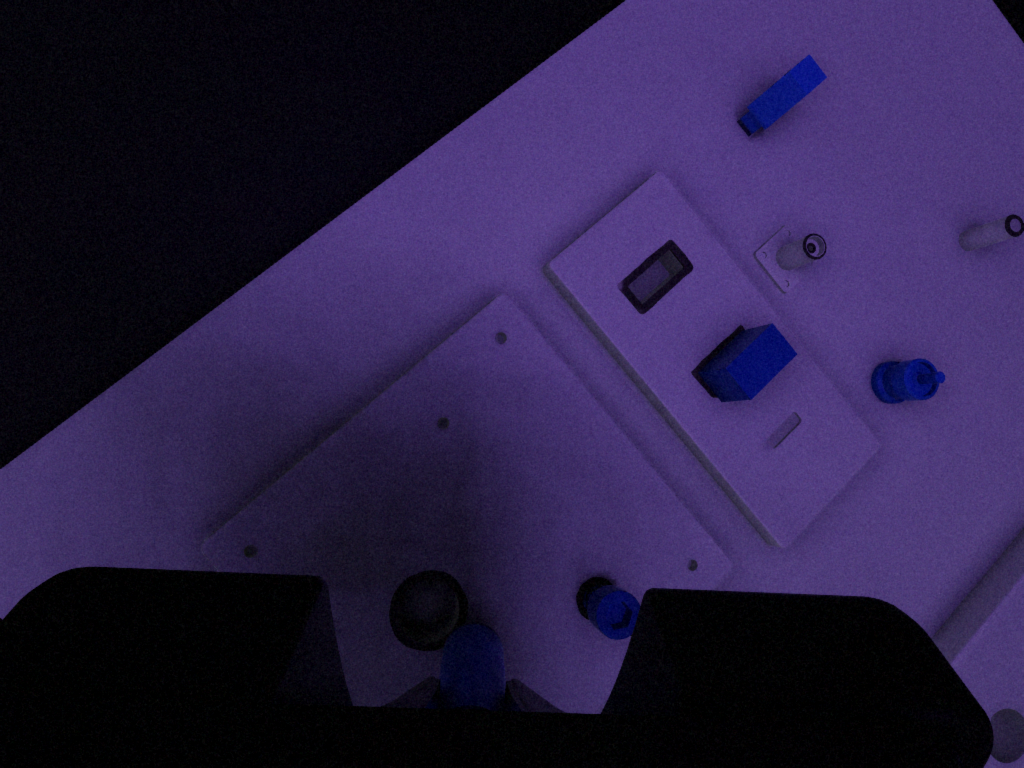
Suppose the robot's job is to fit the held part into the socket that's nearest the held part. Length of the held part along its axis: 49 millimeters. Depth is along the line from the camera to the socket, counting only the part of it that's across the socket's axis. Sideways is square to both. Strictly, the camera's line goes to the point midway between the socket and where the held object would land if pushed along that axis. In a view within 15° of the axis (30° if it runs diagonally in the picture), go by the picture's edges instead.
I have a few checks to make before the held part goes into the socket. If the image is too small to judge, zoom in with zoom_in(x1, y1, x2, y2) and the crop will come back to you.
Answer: zoom_in(320, 490, 570, 740)
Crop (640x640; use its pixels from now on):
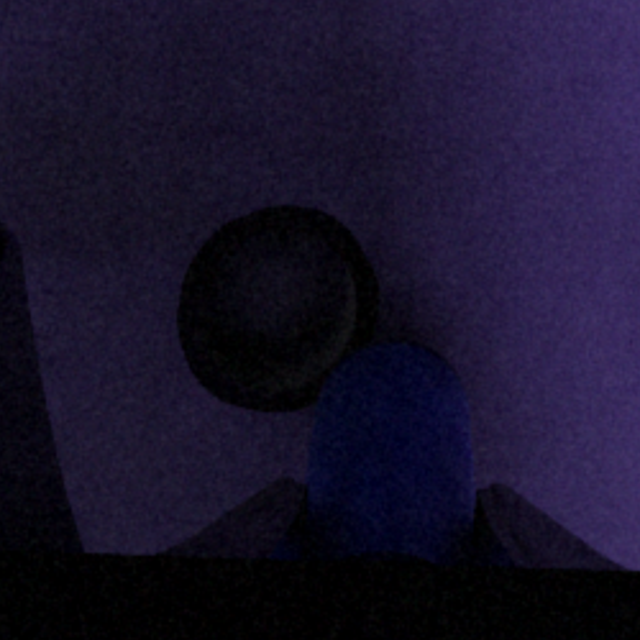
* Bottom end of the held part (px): [392, 413]
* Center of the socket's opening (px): [279, 310]
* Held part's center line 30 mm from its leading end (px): [387, 542]
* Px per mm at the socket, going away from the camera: 9.2

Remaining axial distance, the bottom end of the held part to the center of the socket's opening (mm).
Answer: Unclear when looking along the axis: roughly 5 to 26 mm. A side view would help.
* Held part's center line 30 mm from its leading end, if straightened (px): [445, 517]
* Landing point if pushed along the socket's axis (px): [381, 390]

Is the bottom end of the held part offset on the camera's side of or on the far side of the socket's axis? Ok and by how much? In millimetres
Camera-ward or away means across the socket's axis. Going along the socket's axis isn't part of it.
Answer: Far side, 13.0 mm

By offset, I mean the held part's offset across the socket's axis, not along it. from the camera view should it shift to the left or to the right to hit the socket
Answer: to the left

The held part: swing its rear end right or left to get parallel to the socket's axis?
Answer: Right

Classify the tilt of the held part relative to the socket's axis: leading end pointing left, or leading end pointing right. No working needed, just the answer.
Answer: Right
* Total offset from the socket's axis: 14.6 mm
